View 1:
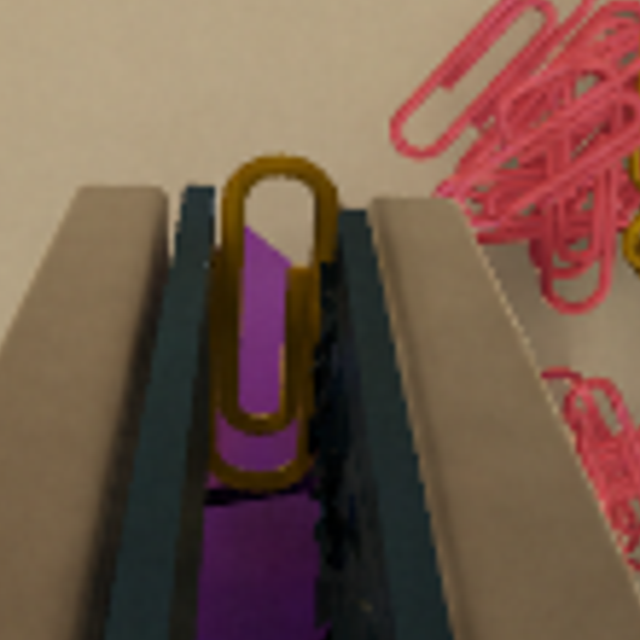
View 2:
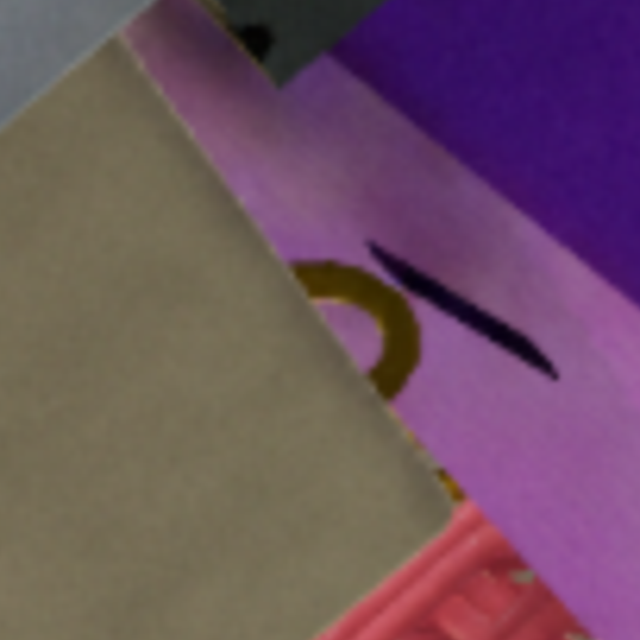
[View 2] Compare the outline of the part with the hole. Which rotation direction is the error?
Clockwise

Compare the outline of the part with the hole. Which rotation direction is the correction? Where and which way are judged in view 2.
Counterclockwise

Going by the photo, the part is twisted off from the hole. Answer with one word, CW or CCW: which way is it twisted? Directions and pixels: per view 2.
CW

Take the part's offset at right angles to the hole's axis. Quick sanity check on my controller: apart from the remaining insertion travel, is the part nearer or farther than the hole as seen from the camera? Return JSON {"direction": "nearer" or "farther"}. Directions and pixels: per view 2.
{"direction": "nearer"}

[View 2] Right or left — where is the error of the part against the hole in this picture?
Left

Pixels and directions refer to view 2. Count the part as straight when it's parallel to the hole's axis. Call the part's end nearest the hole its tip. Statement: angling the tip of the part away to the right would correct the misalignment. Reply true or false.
false

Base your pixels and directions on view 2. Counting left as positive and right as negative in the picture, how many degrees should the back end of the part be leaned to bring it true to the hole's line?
-21°

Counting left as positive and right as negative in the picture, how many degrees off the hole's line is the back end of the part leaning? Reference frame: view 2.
21°

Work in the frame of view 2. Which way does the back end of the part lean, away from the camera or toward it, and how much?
Toward the camera, 8 degrees.

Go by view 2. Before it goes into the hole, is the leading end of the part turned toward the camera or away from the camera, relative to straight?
away

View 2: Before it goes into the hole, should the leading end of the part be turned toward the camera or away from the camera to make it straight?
toward
